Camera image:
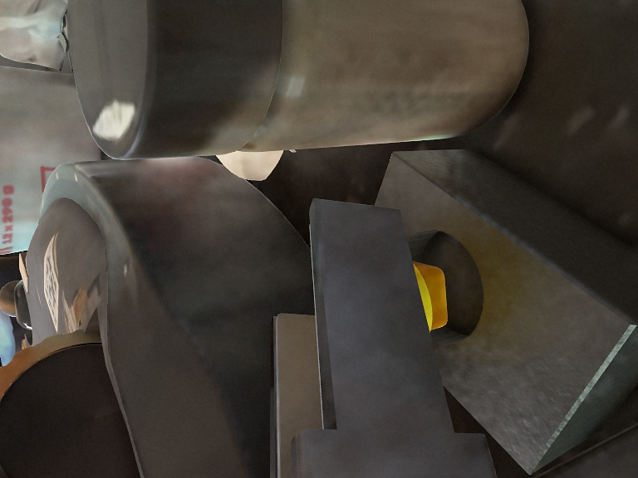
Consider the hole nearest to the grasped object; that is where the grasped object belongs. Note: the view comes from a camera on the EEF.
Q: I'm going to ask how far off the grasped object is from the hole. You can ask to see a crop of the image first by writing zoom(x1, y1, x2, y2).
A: zoom(370, 160, 580, 370)
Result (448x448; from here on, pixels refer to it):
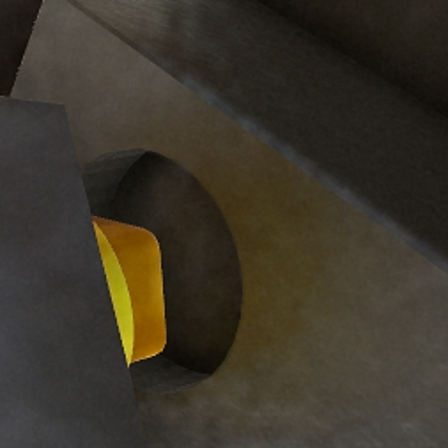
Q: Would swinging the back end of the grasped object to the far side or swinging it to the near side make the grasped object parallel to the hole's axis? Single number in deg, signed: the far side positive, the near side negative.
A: -11
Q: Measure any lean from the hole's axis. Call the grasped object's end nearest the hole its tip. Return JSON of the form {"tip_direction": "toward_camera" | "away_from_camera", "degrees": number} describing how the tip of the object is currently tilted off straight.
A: {"tip_direction": "toward_camera", "degrees": 11}
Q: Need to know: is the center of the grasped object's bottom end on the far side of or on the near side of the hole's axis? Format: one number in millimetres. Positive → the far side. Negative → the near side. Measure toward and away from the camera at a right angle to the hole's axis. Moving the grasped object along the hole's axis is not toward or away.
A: 0.4
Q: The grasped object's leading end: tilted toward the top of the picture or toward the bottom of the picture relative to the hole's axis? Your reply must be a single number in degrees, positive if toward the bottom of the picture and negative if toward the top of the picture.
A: -1
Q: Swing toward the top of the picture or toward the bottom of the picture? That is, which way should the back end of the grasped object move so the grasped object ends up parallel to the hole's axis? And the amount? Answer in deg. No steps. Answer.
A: 1 degree up
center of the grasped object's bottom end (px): (124, 281)
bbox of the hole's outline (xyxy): [52, 148, 242, 394]
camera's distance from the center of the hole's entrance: 14.4 cm
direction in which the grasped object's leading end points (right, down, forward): [0.88, -0.18, 0.43]
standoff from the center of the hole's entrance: 2.5 mm
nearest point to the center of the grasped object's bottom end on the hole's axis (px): (124, 274)
